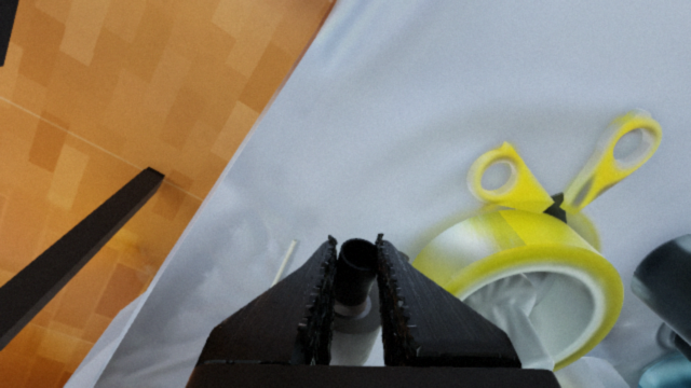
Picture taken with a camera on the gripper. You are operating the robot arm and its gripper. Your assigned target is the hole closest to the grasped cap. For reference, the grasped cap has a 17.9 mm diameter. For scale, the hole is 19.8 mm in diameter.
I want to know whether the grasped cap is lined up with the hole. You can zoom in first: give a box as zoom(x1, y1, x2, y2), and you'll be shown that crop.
zoom(290, 220, 410, 340)
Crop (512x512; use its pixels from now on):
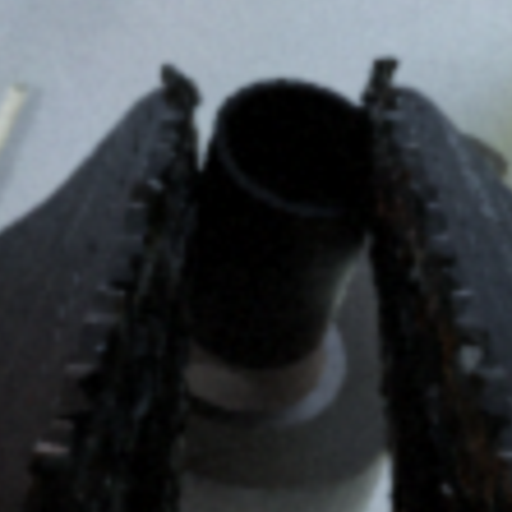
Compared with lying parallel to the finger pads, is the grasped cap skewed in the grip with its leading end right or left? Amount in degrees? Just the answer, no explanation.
Left, 13 degrees
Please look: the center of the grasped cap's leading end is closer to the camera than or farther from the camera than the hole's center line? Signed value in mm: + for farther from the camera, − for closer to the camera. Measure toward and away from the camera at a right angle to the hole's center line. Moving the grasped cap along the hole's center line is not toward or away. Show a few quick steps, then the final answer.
Leading end at (248, 303), hole at (237, 337)
Gap along the axis ≈ 3.4 mm
Pushed straight in, it lands at (240, 326)
Its miss has a component of 11.3 px farther from the camera
Scale that way ≈ 6.64 px/mm
Offset = 11.3 / 6.64 = 1.7 mm
=> 1.7
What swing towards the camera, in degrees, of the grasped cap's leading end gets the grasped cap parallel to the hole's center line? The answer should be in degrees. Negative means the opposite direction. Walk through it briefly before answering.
Leading end at (248, 303)
20 mm back along its center line: (290, 179)
If it were straight, that would be at (294, 160)
The difference has a component of 16.9 px closer to the camera
At about 6.08 px/mm, that's 16.9 / 6.08 = 2.8 mm
Its back end leans asin(2.8 / 20) = 8° that way, so its leading end points farther from the camera
=> 8
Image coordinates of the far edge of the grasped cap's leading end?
(267, 242)
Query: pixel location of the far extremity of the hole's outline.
(257, 277)
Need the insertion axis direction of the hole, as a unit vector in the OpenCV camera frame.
[-0.23, 0.86, 0.45]
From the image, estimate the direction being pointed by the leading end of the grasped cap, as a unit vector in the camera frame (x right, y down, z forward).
[-0.21, 0.79, 0.57]
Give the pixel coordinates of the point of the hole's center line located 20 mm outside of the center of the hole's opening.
(283, 196)
